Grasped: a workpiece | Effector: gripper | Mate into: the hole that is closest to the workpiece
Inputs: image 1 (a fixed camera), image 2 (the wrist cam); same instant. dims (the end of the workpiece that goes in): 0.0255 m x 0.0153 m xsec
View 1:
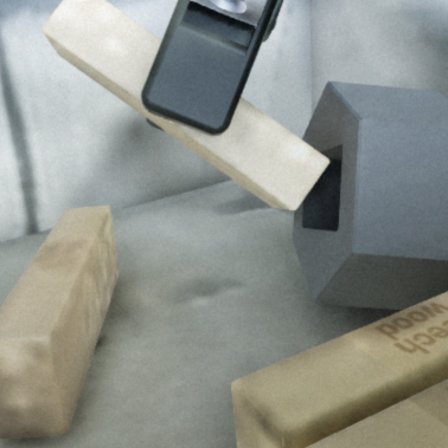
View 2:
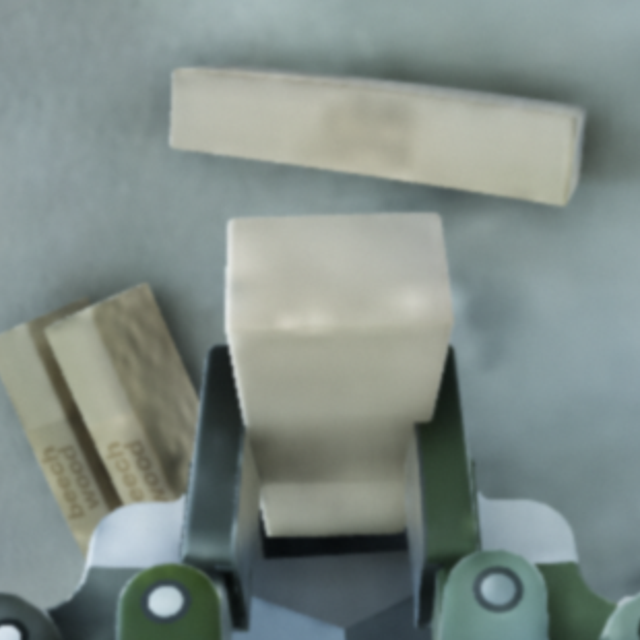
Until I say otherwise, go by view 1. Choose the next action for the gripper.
Swing the workpiece's tail end 31.5° down in the image and 2.1° towards the camera, pivoting on its leading end. Roll it 2.1° counterclockwise, as seen from its tail end. Then push it straight in.
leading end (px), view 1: [300, 187]
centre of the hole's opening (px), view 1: [320, 190]
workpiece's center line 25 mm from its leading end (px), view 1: [222, 130]
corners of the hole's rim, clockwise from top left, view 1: [306, 157], [343, 143], [338, 231], [301, 228]
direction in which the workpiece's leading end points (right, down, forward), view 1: [0.81, 0.59, 0.00]
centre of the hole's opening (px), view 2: [336, 517]
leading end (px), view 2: [334, 497]
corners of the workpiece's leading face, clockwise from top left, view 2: [266, 461], [400, 457], [404, 534], [265, 538]
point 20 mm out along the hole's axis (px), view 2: [332, 430]
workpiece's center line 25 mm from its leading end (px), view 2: [331, 445]
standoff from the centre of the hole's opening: 5 mm
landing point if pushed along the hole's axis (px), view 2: [335, 519]
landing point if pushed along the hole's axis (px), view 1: [320, 188]
